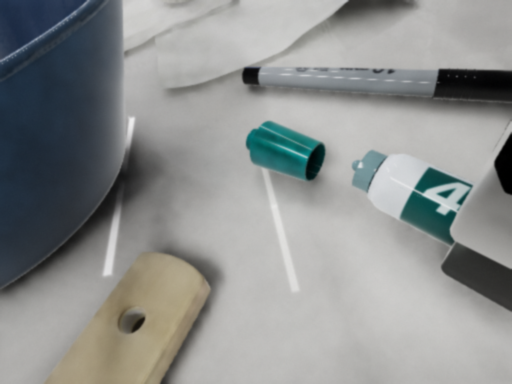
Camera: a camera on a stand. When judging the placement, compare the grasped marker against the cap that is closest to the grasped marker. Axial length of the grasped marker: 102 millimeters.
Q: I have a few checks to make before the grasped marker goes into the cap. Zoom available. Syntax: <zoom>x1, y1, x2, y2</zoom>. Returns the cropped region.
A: <zoom>260, 80, 490, 310</zoom>
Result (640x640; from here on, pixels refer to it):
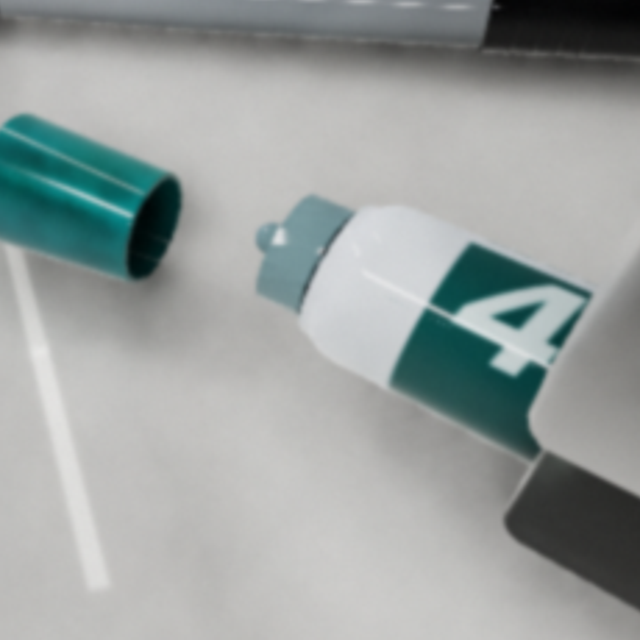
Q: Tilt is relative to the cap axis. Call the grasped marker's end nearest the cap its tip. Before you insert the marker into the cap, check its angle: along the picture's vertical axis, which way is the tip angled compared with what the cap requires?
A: Up
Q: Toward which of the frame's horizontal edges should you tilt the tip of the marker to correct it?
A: Toward the bottom edge
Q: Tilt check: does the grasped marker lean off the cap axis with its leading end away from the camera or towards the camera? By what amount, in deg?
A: 1° away
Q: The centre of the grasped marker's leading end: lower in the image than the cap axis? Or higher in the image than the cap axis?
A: higher
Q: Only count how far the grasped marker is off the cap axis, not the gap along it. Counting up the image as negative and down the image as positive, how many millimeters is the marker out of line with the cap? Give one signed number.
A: -3.7 mm
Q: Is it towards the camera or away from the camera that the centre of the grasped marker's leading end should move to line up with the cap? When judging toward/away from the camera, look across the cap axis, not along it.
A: away
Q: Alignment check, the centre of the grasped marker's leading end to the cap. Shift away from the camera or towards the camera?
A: away
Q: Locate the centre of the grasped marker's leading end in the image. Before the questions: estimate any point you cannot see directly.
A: (257, 232)
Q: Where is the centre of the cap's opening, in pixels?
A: (154, 229)
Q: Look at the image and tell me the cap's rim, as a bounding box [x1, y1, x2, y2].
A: [126, 178, 180, 278]
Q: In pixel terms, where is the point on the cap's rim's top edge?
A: (173, 178)
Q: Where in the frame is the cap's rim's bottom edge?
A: (135, 279)
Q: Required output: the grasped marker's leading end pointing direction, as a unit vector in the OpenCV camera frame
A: [-0.74, -0.46, 0.50]
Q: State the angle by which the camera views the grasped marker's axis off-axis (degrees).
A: 73
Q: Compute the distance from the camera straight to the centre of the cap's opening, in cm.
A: 11.4 cm
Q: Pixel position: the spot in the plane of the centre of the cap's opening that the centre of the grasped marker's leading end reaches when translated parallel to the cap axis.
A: (147, 194)
